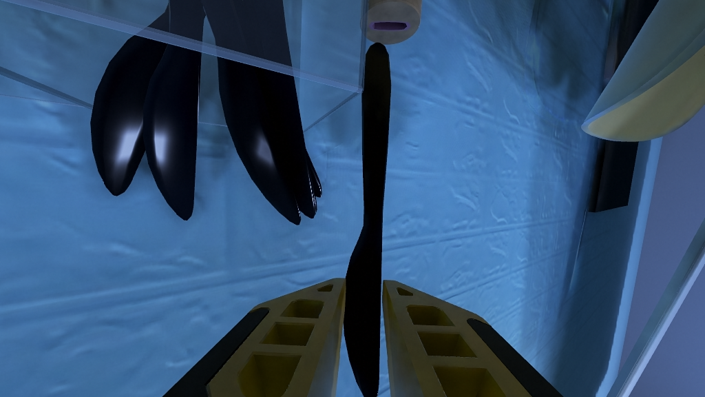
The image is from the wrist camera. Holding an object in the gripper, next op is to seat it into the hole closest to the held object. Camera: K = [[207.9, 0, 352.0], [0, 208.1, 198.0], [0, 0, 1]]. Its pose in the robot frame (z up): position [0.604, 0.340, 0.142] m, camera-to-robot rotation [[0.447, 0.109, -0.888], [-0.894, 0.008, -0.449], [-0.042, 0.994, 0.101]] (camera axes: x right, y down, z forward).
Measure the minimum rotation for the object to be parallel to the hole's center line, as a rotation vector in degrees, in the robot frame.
[5, -7, 0]

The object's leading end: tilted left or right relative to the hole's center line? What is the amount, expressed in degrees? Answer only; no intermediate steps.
0°

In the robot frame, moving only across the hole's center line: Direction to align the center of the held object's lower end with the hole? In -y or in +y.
-y

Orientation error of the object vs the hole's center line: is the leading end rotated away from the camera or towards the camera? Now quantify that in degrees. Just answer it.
9° away

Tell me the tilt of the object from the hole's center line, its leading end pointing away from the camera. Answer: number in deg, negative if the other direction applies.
9

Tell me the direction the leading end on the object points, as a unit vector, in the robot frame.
[-0.13, -0.08, -0.99]

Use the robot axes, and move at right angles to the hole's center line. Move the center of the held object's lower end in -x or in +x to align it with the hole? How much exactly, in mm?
3.1 mm +x

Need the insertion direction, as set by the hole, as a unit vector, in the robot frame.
[0.00, 0.00, -1.00]
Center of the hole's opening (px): (389, 26)
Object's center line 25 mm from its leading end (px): (375, 95)
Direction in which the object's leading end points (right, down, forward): [0.06, -1.00, 0.05]
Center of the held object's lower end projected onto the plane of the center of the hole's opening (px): (378, 27)
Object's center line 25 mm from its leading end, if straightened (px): (374, 99)
